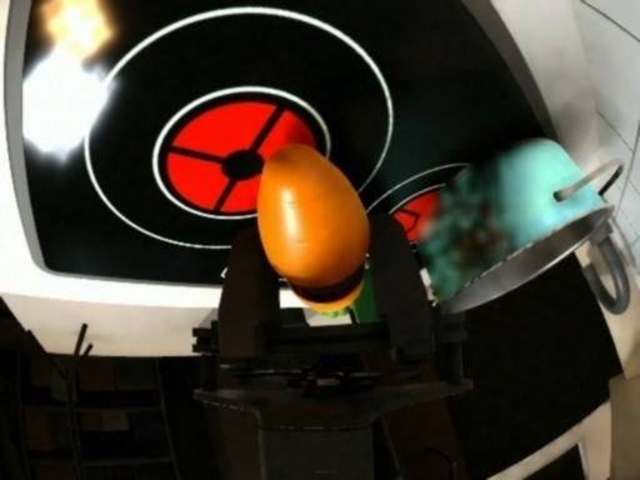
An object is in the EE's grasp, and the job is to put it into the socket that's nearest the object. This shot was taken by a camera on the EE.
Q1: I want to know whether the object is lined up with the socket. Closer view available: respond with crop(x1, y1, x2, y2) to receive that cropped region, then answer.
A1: crop(150, 60, 420, 330)
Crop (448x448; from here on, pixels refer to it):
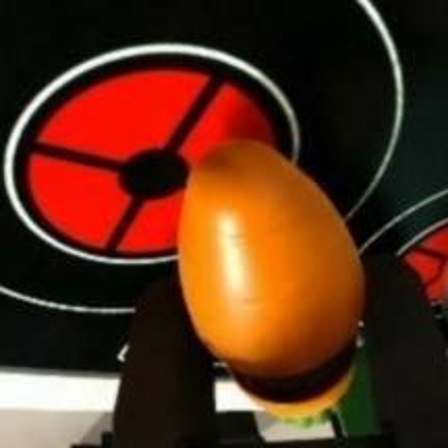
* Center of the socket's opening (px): (288, 339)
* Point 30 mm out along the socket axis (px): (268, 287)
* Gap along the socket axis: 0.99 cm
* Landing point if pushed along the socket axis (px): (296, 345)

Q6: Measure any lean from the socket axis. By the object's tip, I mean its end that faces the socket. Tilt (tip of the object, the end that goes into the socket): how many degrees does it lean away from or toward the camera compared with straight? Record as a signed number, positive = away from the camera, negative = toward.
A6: 3°

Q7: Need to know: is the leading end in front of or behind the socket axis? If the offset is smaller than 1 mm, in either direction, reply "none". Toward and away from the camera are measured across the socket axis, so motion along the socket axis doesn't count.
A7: In front

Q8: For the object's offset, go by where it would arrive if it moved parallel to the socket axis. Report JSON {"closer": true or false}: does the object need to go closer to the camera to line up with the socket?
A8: {"closer": false}
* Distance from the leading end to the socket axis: 0.28 cm
